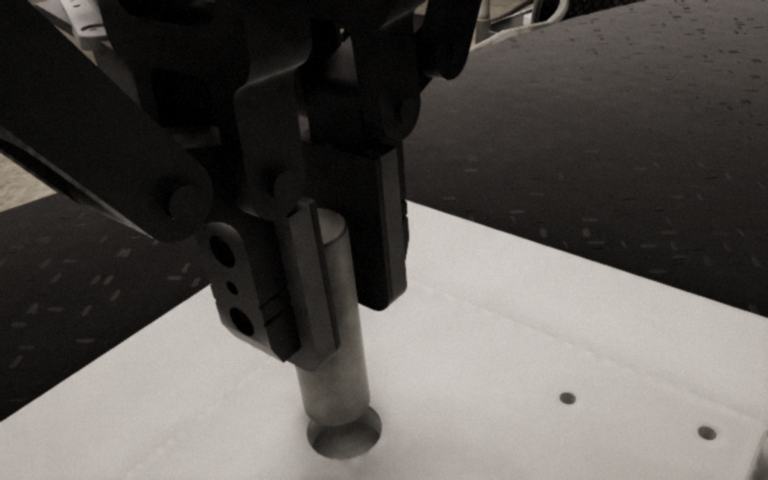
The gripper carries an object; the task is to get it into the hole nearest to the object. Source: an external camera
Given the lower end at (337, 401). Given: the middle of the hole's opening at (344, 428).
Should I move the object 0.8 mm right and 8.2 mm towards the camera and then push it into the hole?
Yes. It's already straight, so go ahead.
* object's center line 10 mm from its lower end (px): (332, 371)
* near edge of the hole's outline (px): (348, 458)
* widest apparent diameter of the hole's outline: 75 px
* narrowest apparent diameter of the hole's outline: 57 px
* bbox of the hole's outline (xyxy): [307, 400, 381, 458]
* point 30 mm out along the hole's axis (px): (330, 329)
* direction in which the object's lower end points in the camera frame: [0.08, 0.83, 0.55]
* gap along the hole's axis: 0.6 mm
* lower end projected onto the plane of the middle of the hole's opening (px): (337, 403)
